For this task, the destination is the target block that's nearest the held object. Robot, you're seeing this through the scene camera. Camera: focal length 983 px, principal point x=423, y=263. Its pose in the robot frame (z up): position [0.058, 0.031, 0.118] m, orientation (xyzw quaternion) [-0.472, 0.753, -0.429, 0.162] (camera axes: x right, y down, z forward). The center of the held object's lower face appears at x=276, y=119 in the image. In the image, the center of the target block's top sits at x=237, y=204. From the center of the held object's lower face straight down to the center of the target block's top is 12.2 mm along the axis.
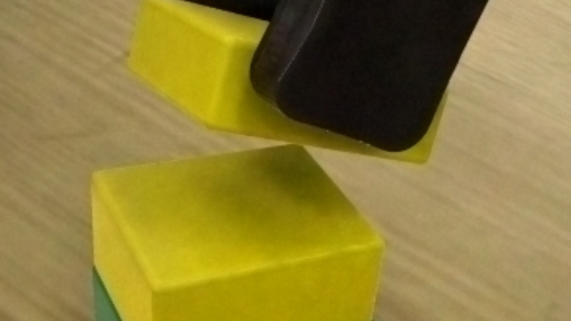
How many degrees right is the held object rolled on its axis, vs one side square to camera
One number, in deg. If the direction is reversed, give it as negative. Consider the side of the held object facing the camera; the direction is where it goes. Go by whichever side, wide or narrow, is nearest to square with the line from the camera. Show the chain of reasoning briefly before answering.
Across its leading end, its midline runs from x=160, y=98 to x=375, y=137
Square to the camera, that would run from x=154, y=85 to x=392, y=151
So it's rolled about 29° right
Answer: 29
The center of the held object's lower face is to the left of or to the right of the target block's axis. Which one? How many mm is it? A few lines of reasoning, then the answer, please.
Leading end at x=276, y=119, target block at x=237, y=204
Gap along the axis ≈ 12.2 mm
Pushed straight on, it lands at x=269, y=197
Its miss has a component of 31.9 px right
Scale that way ≈ 7.35 px/mm
Offset = 31.9 / 7.35 = 4.3 mm
Answer: right, 4.3 mm
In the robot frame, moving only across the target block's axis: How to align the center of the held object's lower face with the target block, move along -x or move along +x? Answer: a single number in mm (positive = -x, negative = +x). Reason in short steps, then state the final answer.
Move right ≈ -4.3 mm, along [-0.42, -0.91, 0.00]
Move to the far side ≈ -2.4 mm, along [0.91, -0.42, 0.00]
x: -4.3 × -0.42 + -2.4 × 0.91 = -0.4 mm
Answer: 0.4
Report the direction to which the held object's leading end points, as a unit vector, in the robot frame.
[-0.21, 0.29, -0.93]
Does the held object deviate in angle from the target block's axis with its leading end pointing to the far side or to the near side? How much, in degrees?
near side, 19 degrees
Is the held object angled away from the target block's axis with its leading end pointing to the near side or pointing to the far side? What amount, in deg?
near side, 19 degrees
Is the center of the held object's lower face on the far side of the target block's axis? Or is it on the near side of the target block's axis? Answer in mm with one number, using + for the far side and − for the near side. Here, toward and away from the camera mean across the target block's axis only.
2.4
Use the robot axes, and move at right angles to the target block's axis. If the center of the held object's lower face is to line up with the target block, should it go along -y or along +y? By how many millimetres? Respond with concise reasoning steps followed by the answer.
Move right ≈ -4.3 mm, along [-0.42, -0.91, 0.00]
Move to the far side ≈ -2.4 mm, along [0.91, -0.42, 0.00]
y: -4.3 × -0.91 + -2.4 × -0.42 = 4.9 mm
Answer: +y, 4.9 mm
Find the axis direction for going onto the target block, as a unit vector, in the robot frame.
[0.00, 0.00, -1.00]
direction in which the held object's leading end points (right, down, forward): [-0.29, 0.92, 0.26]
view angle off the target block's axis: 56 degrees
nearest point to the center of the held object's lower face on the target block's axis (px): x=242, y=125
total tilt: 21 degrees
